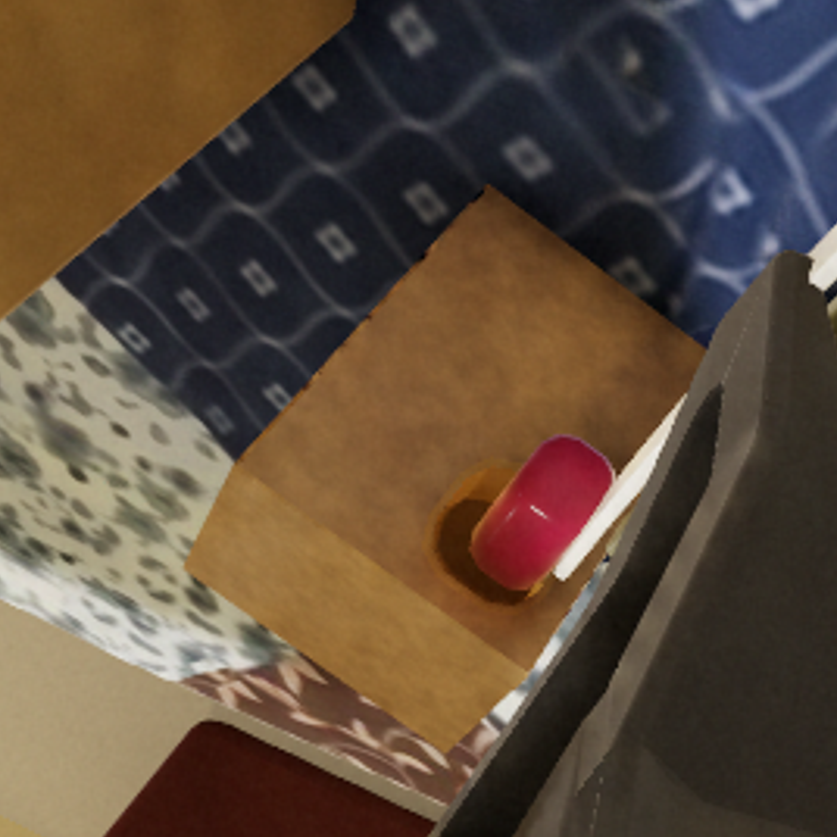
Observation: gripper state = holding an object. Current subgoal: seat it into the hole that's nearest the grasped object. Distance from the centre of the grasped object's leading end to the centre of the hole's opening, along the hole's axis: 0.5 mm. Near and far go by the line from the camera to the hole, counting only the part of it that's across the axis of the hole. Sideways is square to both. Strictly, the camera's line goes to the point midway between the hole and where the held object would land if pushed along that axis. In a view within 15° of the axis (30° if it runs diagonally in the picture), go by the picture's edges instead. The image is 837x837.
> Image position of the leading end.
[514, 544]
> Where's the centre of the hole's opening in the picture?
[502, 534]
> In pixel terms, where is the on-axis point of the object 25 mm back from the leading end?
[587, 463]
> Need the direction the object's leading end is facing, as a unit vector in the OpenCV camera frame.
[-0.47, 0.46, 0.75]
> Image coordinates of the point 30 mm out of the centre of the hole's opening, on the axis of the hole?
[587, 434]
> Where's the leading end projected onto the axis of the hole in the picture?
[503, 533]
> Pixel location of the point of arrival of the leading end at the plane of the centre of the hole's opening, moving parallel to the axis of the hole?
[512, 546]
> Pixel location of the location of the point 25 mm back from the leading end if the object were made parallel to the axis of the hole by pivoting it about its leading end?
[585, 464]
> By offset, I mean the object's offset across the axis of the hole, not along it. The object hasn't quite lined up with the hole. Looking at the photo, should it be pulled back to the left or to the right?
It should be pulled back to the left.
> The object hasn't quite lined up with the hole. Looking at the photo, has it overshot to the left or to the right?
It has overshot to the right.
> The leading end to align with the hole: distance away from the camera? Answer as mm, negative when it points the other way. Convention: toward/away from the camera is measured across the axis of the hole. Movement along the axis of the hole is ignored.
0
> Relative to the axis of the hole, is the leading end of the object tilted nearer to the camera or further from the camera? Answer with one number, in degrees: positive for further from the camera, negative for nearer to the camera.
-1
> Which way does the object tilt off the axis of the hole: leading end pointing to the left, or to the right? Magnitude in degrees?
0°
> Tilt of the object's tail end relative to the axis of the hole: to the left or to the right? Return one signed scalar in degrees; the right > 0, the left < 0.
0
